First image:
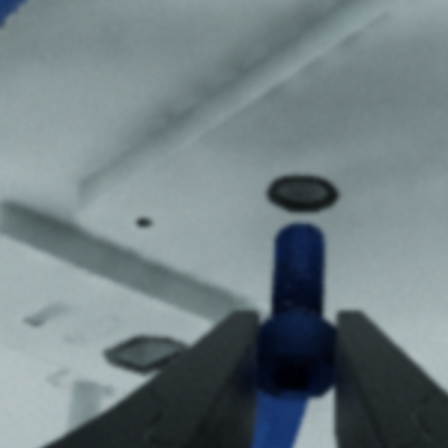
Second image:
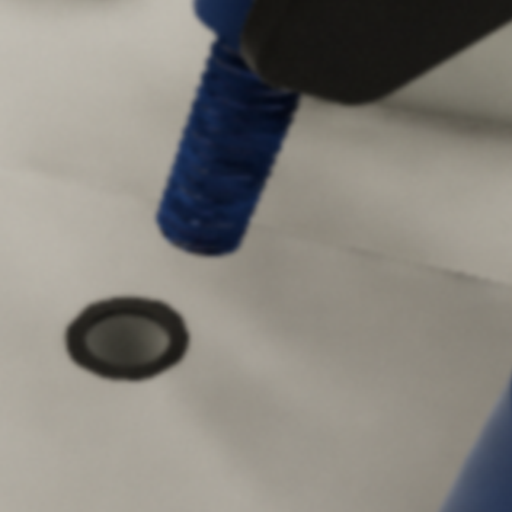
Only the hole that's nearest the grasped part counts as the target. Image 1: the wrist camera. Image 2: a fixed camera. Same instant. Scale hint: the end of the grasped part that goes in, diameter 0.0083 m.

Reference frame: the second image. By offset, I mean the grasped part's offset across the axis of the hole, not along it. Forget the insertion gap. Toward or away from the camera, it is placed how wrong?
Too far away from the camera
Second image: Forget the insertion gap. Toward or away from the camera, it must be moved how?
Toward the camera
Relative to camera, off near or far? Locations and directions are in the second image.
Far
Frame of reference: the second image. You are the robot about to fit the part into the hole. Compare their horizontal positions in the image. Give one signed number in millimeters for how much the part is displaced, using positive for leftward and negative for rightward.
-6 mm
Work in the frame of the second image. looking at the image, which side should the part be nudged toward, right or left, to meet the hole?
left
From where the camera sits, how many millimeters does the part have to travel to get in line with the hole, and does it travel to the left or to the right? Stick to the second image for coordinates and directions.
6 mm, to the left
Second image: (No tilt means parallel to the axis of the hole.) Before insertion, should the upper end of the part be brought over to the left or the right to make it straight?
left
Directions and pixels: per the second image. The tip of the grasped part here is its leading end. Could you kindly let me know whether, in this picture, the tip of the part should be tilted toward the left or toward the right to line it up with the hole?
The tip should be tilted toward the right.
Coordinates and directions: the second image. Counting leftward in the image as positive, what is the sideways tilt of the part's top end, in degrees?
-12°
